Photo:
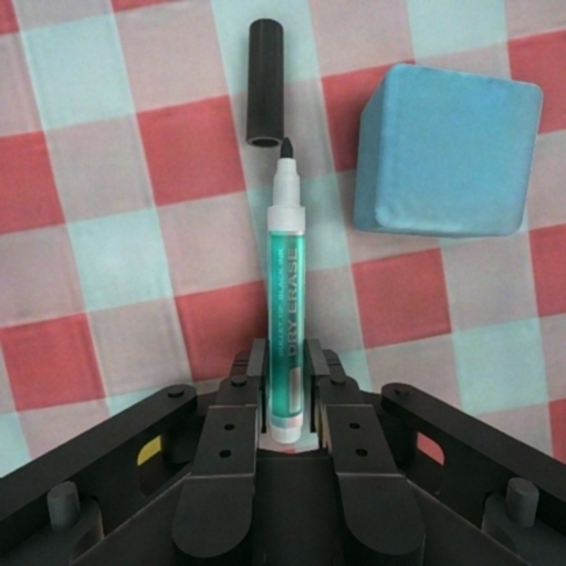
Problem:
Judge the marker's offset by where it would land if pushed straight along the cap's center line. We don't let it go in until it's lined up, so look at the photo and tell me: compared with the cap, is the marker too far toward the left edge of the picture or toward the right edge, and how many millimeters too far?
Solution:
Toward the right edge, 8.5 mm
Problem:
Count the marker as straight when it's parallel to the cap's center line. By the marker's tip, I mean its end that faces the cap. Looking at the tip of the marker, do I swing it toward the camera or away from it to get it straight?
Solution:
Away
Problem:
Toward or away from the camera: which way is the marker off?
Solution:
Toward the camera
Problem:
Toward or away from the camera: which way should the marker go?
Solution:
Away from the camera
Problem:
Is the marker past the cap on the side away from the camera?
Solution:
No
